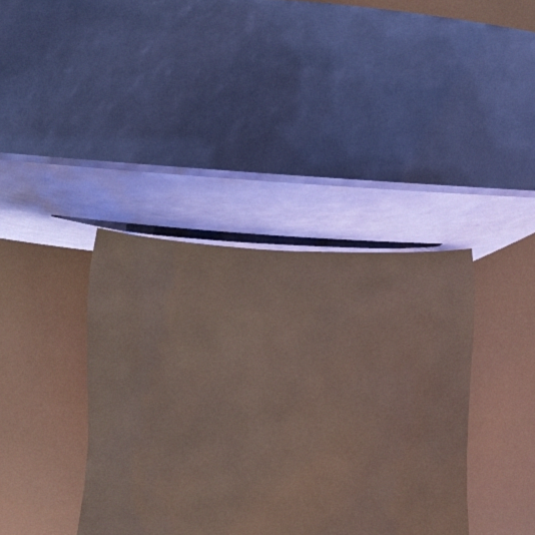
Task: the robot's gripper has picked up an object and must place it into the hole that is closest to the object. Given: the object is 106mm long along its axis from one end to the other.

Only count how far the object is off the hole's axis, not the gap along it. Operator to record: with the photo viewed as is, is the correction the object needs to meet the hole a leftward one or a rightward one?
Leftward

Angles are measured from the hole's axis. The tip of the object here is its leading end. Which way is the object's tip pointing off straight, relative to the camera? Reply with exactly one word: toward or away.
away

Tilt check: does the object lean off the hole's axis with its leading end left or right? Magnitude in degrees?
1 deg right

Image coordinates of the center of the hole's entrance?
(243, 238)

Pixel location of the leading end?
(287, 244)

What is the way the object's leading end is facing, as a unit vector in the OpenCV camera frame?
[0.05, -0.86, 0.50]

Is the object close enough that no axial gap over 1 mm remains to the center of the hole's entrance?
Yes

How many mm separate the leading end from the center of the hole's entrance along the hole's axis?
0.2 mm

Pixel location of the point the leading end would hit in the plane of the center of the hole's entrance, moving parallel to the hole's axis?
(287, 242)

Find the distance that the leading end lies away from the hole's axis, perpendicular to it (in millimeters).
6.6
